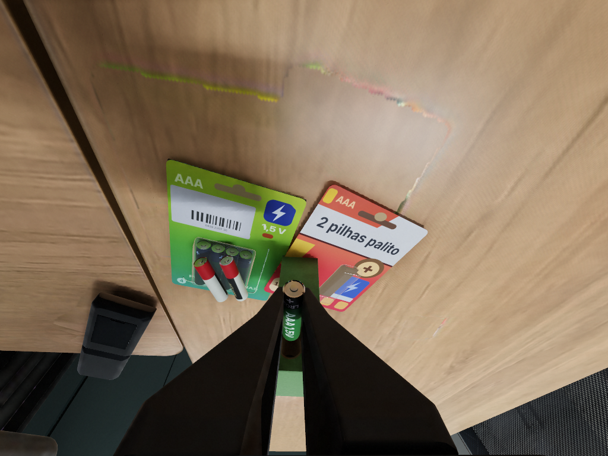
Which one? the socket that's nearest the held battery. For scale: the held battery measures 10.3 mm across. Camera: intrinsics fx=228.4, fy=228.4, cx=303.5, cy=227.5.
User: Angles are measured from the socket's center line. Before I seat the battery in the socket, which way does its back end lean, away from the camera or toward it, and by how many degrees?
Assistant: Toward the camera, by 2 degrees.
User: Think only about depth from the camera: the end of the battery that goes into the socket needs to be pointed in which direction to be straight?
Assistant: Toward the camera
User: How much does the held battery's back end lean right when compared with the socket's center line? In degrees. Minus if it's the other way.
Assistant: 0
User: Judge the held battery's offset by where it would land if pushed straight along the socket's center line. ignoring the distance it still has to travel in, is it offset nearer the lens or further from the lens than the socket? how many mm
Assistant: further from the lens, 6.4 mm
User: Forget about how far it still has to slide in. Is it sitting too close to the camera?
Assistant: No
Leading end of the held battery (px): (291, 332)
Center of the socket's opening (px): (290, 345)
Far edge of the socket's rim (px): (291, 334)
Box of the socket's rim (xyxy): [279, 334, 301, 357]
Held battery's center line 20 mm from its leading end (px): (292, 314)
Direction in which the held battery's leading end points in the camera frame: [-0.07, 0.76, 0.65]
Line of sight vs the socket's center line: 24 degrees
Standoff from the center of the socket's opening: 2.5 mm
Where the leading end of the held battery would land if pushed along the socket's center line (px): (290, 334)
